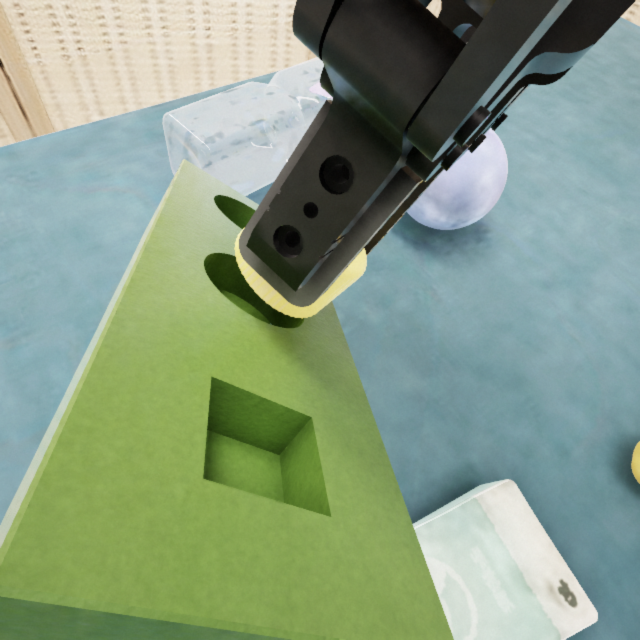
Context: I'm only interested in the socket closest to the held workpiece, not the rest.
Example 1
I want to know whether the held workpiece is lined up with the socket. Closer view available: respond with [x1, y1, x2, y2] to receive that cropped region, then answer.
[160, 200, 350, 390]
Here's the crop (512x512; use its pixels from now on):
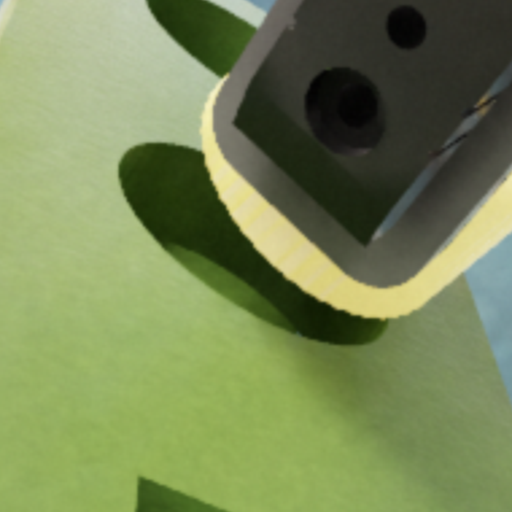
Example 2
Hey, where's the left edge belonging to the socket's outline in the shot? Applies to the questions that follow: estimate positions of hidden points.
(128, 149)
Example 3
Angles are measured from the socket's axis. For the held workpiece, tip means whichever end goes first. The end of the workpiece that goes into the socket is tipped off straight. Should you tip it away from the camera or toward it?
toward
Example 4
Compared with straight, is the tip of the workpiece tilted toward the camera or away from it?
The tip is tilted 14° away from the camera.
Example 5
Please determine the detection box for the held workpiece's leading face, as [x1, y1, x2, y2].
[199, 75, 434, 321]
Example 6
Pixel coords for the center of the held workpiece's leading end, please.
(324, 194)
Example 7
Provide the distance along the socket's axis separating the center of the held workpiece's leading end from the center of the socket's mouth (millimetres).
6.2 mm
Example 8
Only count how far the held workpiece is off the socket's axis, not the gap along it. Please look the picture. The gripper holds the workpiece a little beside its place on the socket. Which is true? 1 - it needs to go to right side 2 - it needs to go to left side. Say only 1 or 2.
2
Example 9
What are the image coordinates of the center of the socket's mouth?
(260, 240)
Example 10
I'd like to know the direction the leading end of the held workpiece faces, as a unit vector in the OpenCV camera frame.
[-0.66, 0.51, 0.54]
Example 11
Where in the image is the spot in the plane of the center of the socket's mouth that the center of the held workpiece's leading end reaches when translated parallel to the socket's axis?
(291, 241)
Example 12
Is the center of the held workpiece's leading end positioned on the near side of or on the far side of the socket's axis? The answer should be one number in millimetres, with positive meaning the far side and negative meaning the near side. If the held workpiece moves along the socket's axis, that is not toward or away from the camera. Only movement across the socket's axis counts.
+4.5
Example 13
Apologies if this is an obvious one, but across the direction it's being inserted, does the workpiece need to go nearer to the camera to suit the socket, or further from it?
nearer
